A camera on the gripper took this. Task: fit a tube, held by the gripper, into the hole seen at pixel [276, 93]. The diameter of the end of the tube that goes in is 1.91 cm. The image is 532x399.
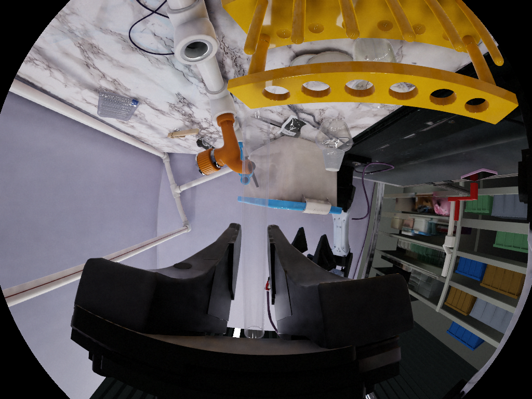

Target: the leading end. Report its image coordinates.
(257, 109)
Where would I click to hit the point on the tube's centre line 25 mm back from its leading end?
(256, 140)
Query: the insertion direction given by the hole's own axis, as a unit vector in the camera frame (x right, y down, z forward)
[0.12, -0.99, 0.01]
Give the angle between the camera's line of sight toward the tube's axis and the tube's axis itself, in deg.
70.1
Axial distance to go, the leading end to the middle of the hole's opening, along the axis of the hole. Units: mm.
17 mm
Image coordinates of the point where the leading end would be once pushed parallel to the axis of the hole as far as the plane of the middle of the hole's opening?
(260, 91)
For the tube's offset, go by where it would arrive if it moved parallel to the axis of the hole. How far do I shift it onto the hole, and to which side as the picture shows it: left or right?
13 mm to the right
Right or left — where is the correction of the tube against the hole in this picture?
Right
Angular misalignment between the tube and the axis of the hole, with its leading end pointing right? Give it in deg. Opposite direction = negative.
-5.7
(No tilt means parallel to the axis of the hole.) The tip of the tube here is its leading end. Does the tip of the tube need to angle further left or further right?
Further right
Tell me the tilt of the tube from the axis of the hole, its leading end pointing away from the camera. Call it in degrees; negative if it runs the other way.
-7.1
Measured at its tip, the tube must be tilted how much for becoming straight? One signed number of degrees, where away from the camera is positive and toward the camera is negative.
+7.1°
